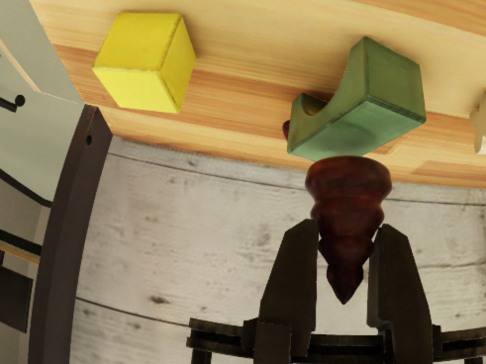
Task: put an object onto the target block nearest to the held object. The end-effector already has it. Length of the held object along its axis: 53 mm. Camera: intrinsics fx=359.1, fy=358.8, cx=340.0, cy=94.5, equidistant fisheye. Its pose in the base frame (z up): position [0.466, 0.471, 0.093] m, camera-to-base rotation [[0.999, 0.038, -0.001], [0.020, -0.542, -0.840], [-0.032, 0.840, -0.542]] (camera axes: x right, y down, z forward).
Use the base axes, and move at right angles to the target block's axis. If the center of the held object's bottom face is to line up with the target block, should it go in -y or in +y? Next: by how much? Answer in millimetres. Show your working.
Move right ≈ 0.2 mm, along [1.00, 0.03, 0.00]
Move away from the camera ≈ 2.2 mm, along [0.03, -1.00, 0.00]
y: 0.2 × 0.03 + 2.2 × -1.0 = -2.2 mm
Answer: -y, 2.2 mm
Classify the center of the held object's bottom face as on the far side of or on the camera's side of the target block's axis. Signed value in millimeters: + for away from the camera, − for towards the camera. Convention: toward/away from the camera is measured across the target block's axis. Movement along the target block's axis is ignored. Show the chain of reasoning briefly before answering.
Leading end at (349, 167), target block at (350, 140)
Gap along the axis ≈ 12.9 mm
Pushed straight on, it lands at (349, 138)
Its miss has a component of 2.3 px towards the camera
Scale that way ≈ 1.06 px/mm
Offset = 2.3 / 1.06 = 2.2 mm
Answer: -2.2
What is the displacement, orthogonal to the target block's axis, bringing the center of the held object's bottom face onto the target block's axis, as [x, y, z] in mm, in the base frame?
[0.3, -2.2, 0.0]
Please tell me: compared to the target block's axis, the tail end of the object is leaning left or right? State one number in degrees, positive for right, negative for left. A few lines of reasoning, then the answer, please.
Leading end at (349, 167)
50 mm back along its center line: (344, 297)
If it were straight, that would be at (345, 297)
The difference has a component of 1.5 px left
At about 2.88 px/mm, that's 1.5 / 2.88 = 0.5 mm
Its tail end leans asin(0.5 / 50) = 1° that way, so its leading end points right
Answer: -1
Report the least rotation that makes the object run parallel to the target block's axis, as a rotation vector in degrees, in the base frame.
[0, 1, 0]
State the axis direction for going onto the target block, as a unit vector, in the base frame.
[0.00, 0.00, -1.00]
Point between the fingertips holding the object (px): (346, 232)
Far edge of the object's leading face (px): (348, 179)
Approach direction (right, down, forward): [0.03, -0.84, 0.54]
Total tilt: 1°
